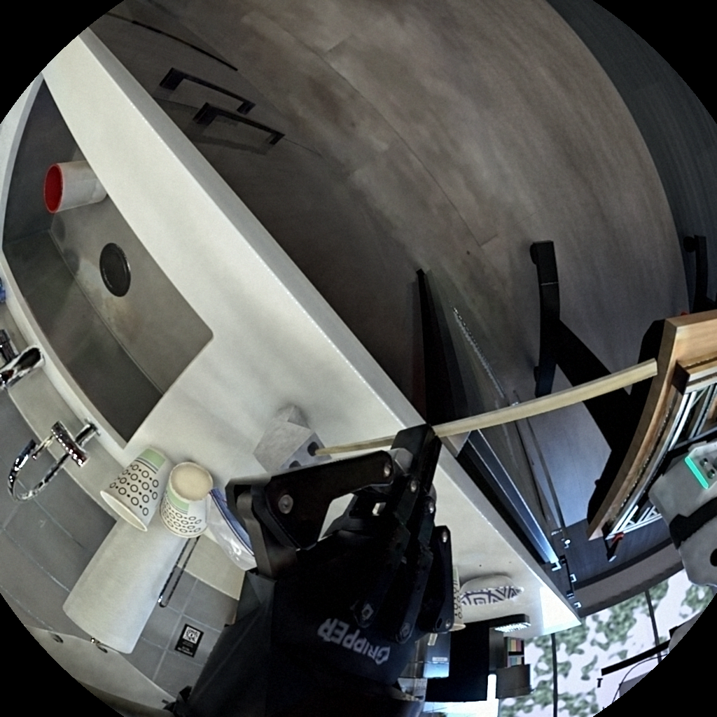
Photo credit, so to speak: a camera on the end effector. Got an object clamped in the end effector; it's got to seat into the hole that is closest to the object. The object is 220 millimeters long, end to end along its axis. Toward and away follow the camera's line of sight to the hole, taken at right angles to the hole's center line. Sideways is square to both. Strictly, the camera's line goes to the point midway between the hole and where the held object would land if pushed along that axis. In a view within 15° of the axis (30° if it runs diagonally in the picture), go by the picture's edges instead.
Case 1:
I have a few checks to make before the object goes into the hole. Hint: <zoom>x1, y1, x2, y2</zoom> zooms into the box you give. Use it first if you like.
<zoom>280, 410, 380, 510</zoom>
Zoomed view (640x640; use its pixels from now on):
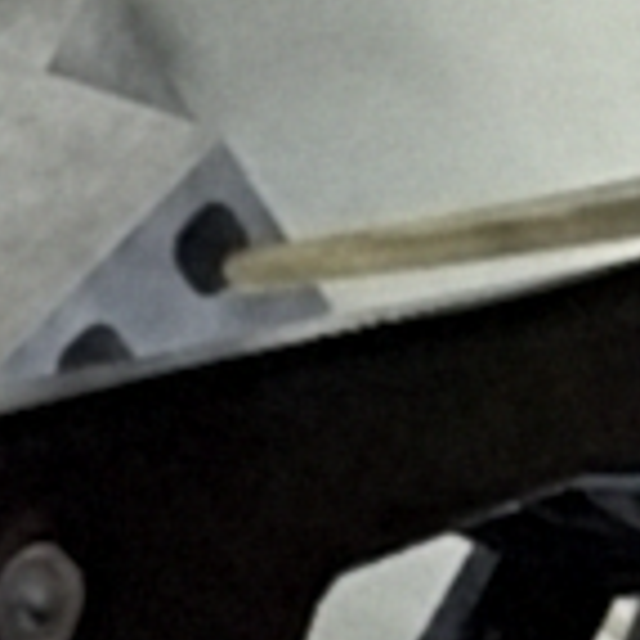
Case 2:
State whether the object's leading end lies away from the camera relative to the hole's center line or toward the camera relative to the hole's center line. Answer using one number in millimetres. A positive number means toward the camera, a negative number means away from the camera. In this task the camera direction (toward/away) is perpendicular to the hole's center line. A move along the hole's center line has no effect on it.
-3
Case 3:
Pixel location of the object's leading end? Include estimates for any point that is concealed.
[240, 271]
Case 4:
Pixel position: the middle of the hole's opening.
[212, 249]
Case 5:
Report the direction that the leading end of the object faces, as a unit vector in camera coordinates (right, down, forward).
[-0.72, 0.31, 0.62]
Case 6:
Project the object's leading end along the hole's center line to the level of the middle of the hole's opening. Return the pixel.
[228, 266]
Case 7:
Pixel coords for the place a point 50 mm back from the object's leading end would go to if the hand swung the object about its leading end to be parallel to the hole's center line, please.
[549, 388]
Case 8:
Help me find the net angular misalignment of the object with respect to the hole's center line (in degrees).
19.4°
